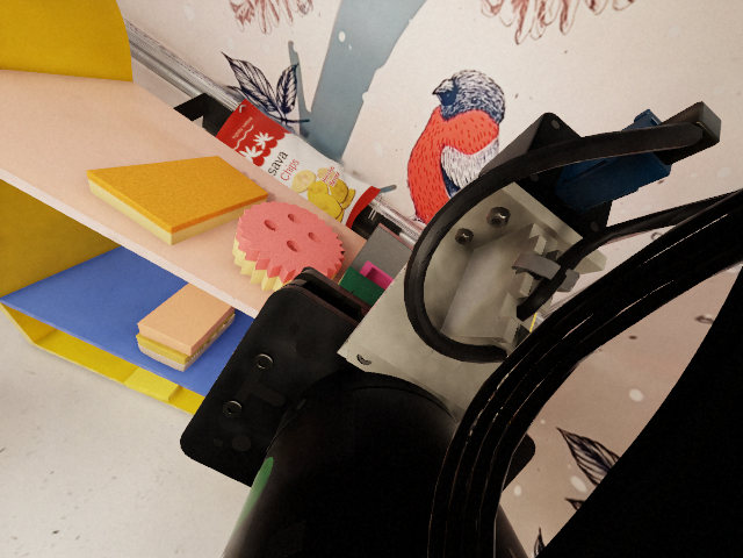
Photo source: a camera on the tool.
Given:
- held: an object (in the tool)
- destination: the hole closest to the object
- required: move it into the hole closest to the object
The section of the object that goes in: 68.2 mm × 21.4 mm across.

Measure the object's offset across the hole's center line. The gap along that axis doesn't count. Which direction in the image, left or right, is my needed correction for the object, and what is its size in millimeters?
Right, 23.1 mm
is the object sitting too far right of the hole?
no
